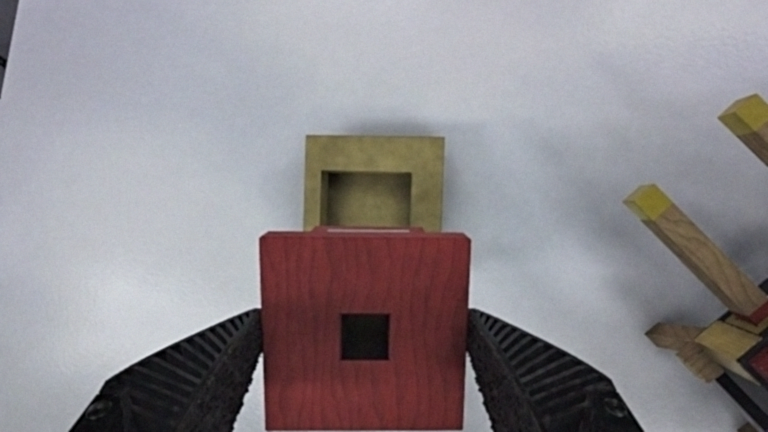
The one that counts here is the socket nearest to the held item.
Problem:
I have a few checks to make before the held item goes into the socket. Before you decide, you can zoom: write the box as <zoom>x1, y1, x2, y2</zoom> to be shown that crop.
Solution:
<zoom>240, 140, 530, 430</zoom>
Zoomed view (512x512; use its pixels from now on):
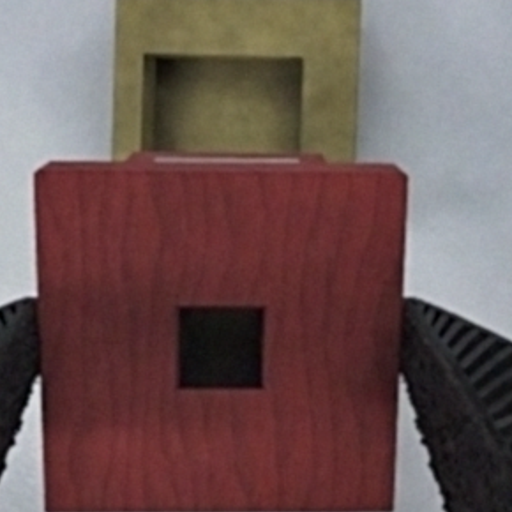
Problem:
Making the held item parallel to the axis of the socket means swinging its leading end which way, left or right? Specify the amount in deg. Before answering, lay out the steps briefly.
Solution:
Leading end at (226, 244)
50 mm back along its center line: (222, 313)
If it were straight, that would be at (192, 286)
The difference has a component of 29.6 px right
At about 4.54 px/mm, that's 29.6 / 4.54 = 6.5 mm
Its rear end leans asin(6.5 / 50) = 7° that way, so its leading end points left
Final answer: 7 degrees right
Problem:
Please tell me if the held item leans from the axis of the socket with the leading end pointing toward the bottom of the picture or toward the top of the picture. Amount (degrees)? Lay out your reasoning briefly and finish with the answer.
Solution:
Leading end at (226, 244)
50 mm back along its center line: (222, 313)
If it were straight, that would be at (192, 286)
The difference has a component of 27.6 px toward the bottom of the picture
At about 4.58 px/mm, that's 27.6 / 4.58 = 6.0 mm
Its rear end leans asin(6.0 / 50) = 7° that way, so its leading end points toward the top of the picture
Final answer: 7 degrees up
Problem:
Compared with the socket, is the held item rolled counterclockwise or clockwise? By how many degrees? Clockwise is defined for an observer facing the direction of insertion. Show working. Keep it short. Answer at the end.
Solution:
Across its leading end, its midline runs from (132, 244) to (320, 245)
Matched to the socket, that would run from (132, 243) to (320, 246)
So it's rolled about 1° counterclockwise
Final answer: 1 degree counterclockwise
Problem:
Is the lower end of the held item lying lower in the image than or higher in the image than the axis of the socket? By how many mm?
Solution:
30.2 mm lower
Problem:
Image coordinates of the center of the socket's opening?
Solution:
(219, 135)
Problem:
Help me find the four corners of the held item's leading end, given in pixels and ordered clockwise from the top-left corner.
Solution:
(131, 151), (322, 153), (318, 334), (133, 333)
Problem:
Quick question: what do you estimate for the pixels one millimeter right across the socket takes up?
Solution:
2.9
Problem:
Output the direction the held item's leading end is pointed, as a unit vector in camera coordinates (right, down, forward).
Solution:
[-0.02, -0.14, 0.99]
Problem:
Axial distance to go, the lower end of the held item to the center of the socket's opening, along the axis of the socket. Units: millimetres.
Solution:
Can't tell exactly from nearly end-on: roughly 33 to 59 mm. A look from the side would help.
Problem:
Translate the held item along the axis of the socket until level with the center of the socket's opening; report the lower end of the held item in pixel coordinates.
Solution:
(244, 223)
